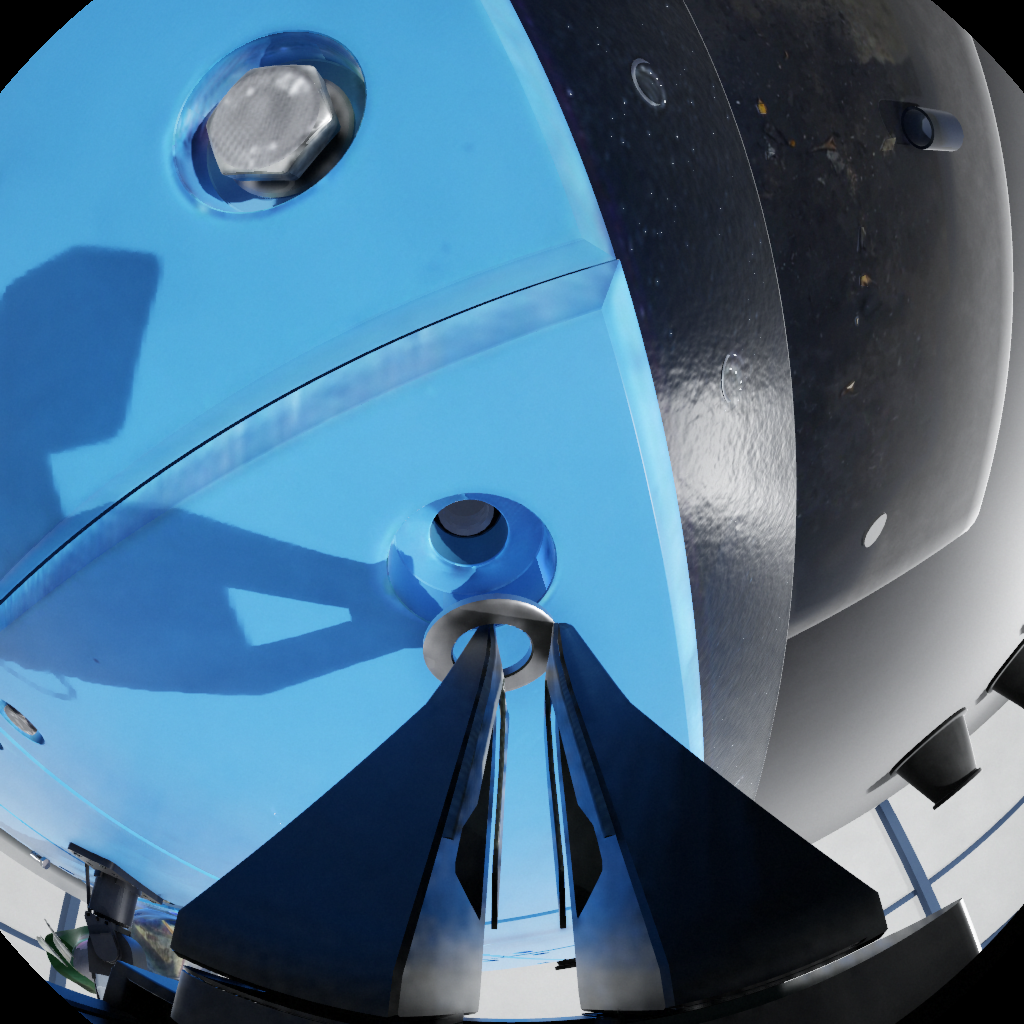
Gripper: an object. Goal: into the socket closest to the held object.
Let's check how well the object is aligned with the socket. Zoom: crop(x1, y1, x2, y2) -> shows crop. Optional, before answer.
crop(320, 420, 630, 730)
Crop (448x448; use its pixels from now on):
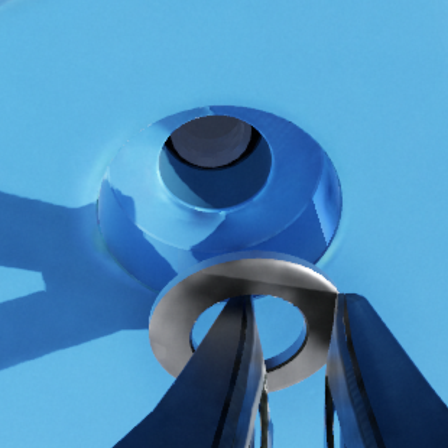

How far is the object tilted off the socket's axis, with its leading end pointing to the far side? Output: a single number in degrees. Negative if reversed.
+1

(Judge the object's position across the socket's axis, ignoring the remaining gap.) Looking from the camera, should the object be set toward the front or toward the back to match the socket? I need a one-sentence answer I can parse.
It should be set toward the front.

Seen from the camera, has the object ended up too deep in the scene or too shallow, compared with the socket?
Too deep

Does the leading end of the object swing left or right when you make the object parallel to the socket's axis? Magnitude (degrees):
0 degrees
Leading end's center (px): [247, 324]
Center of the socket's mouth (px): [220, 216]
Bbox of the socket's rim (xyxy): [97, 107, 341, 303]
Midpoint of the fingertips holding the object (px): [291, 330]
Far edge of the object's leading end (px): [254, 385]
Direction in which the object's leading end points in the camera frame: [-0.13, -0.48, 0.87]
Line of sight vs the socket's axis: 37 degrees
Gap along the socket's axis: 16.1 mm
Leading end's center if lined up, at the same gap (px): [227, 282]
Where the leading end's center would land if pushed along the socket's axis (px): [238, 257]
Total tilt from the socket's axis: 1 degree
